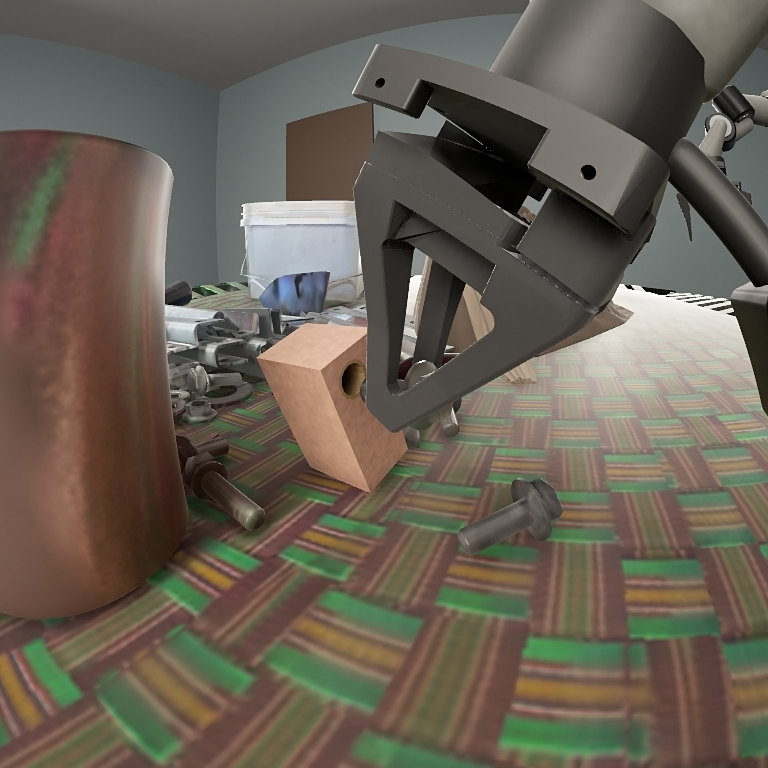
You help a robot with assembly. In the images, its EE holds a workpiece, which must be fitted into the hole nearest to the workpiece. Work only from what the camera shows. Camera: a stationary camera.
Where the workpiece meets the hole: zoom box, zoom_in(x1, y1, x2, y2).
zoom_in(300, 340, 400, 440)
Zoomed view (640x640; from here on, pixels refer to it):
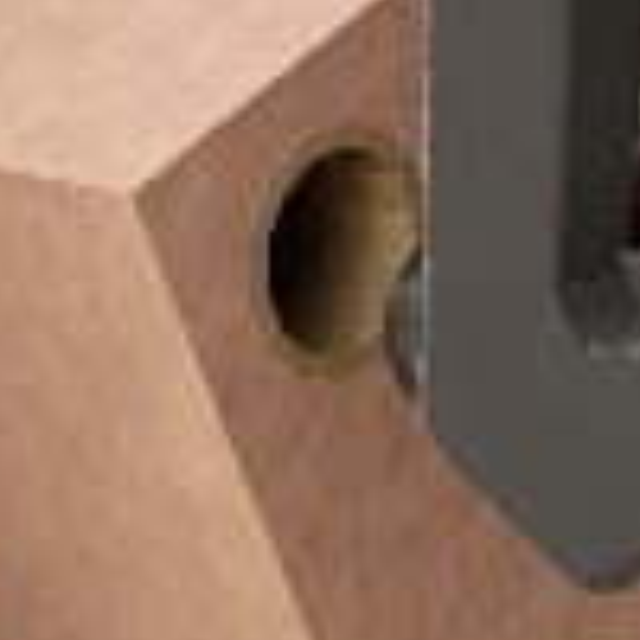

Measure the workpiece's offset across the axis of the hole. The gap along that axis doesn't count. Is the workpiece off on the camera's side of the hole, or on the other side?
the other side

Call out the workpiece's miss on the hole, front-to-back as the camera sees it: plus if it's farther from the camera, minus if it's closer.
+7 mm

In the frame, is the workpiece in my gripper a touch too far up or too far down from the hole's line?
down

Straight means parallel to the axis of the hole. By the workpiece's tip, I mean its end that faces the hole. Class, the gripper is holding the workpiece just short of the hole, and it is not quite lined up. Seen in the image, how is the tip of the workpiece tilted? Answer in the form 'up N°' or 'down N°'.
down 5.1°

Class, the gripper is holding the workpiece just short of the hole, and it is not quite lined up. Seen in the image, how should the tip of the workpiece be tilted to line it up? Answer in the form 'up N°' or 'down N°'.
up 5.1°
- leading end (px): [424, 321]
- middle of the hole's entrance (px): [343, 253]
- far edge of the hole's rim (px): [412, 268]
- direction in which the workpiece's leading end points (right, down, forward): [-0.78, -0.06, 0.63]
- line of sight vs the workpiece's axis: 48.5°
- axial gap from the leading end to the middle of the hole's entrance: 2 mm
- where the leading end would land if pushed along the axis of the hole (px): [406, 317]
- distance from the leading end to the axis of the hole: 8 mm
